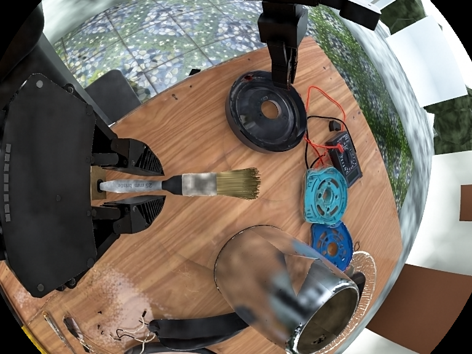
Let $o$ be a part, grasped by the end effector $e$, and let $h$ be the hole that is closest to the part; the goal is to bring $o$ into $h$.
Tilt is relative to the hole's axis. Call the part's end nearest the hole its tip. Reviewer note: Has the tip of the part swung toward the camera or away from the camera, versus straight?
The tip has swung 6° toward the camera.
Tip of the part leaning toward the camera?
Yes
